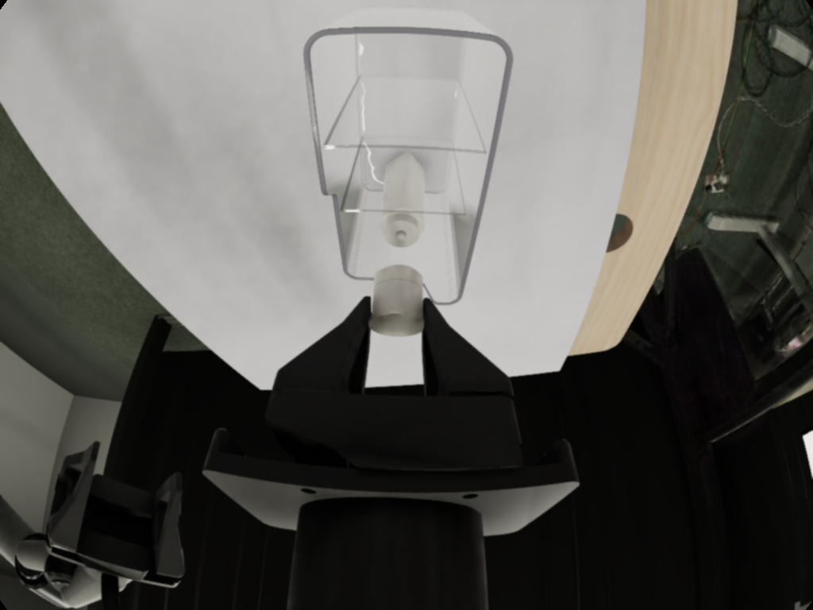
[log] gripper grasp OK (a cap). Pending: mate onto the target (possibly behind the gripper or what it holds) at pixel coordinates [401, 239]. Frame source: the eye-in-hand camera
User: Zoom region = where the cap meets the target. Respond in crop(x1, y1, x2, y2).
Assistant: crop(350, 220, 470, 340)
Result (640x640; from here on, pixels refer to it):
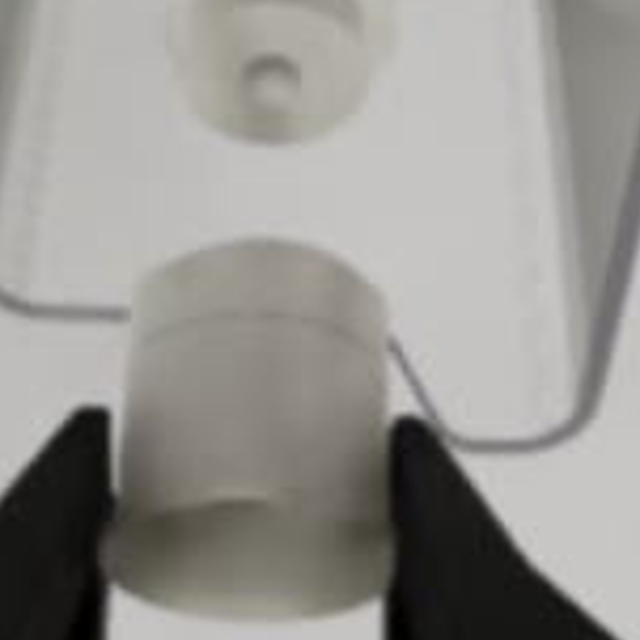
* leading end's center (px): [259, 309]
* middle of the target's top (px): [271, 103]
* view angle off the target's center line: 43°
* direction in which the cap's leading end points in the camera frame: [0.02, -0.89, 0.45]
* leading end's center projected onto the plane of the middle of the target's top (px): [266, 165]
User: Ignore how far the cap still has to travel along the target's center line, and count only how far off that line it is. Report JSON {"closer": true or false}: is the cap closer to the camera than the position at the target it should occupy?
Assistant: {"closer": false}
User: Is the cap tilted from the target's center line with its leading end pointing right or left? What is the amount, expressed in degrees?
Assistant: 0°
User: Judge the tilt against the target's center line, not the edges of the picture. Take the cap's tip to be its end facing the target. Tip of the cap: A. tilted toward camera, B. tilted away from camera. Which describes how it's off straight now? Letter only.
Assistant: A
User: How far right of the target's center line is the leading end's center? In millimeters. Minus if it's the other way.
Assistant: 0
